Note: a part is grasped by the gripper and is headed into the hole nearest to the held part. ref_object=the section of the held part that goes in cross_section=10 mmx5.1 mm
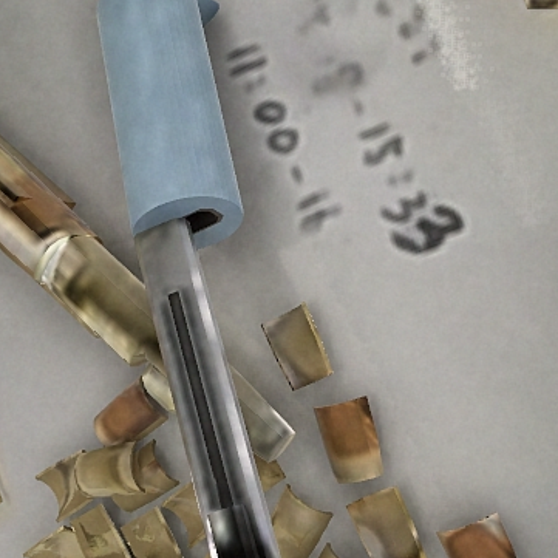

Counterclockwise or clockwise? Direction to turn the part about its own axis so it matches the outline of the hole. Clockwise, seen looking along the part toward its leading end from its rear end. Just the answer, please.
counterclockwise
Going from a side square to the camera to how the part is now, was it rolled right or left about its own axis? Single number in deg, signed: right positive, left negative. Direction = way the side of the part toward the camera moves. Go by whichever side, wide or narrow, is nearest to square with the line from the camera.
-17
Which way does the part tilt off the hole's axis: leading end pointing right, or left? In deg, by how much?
4 deg left
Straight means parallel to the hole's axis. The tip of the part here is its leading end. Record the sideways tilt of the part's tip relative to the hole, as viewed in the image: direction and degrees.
Left, 4°
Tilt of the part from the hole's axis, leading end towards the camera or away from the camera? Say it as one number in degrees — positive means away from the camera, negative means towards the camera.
-1
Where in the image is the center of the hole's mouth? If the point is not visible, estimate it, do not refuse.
[188, 225]
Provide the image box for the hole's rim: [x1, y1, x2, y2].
[159, 211, 217, 240]
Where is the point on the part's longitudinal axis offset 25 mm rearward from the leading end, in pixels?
[195, 361]
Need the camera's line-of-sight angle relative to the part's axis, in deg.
63
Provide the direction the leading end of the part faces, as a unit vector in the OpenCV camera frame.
[-0.25, -0.90, 0.36]
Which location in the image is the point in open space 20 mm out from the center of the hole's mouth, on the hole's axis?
[207, 328]
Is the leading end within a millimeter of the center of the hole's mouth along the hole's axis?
yes
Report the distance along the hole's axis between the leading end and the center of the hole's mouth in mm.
0.8 mm
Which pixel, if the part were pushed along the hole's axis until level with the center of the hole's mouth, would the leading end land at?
[160, 226]
